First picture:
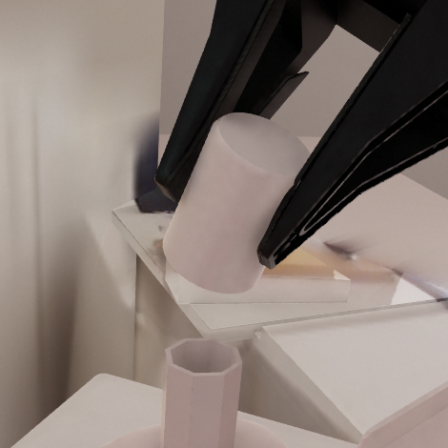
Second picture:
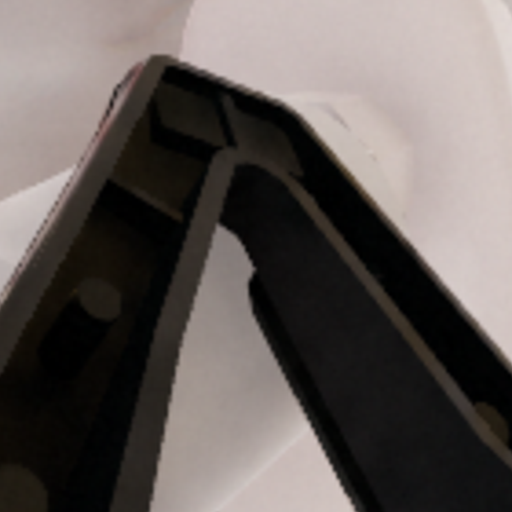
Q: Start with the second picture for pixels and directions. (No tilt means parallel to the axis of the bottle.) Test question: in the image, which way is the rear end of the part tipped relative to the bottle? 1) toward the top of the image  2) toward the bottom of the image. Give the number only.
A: 2
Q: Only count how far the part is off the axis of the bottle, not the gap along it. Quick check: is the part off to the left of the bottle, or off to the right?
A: It's off to the right.
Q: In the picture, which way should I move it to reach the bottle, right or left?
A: left
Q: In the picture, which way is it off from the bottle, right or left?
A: right
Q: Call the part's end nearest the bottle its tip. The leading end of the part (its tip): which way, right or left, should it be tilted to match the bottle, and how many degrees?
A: Left, 19°
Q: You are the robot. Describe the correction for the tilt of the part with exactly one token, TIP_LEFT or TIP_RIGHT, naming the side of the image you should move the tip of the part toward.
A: TIP_LEFT
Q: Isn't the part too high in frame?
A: No
